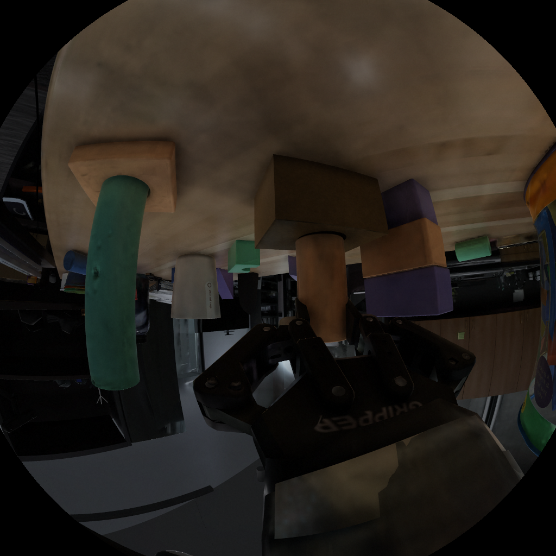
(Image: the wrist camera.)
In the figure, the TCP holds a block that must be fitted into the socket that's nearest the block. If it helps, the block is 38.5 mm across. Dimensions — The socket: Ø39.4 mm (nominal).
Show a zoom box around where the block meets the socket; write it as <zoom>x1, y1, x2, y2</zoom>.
<zoom>260, 210, 430, 380</zoom>
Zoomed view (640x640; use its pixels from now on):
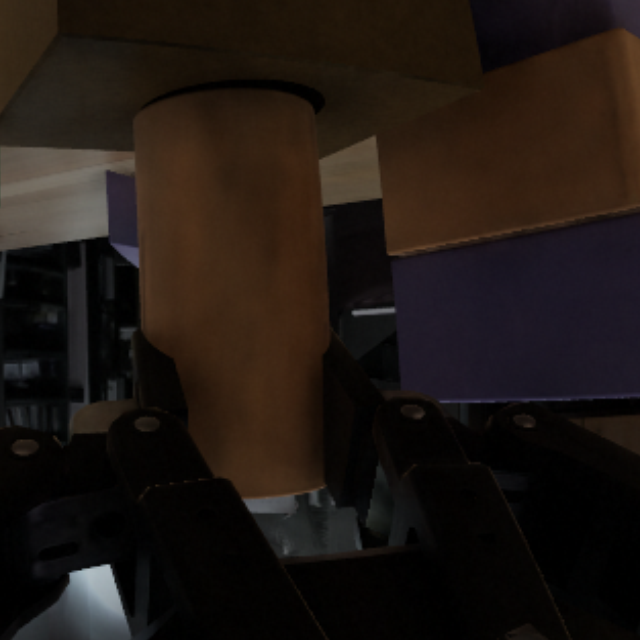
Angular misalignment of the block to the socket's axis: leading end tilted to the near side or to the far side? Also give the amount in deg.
0°
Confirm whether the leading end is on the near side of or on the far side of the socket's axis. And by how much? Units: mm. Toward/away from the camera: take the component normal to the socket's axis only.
far side, 2 mm
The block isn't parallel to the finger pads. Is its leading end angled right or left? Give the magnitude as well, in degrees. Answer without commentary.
left, 1°
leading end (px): (223,116)
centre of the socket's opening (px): (231,110)
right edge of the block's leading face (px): (314,111)
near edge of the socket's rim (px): (229,79)
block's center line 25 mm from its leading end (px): (230,234)
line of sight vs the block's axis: 73°
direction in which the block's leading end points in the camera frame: [-0.02, -0.99, 0.13]
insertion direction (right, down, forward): [-0.04, -0.99, 0.13]
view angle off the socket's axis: 73°
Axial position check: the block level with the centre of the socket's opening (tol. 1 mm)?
yes
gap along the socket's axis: 0 mm
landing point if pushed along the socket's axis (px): (223,114)
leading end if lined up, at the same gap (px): (232,113)
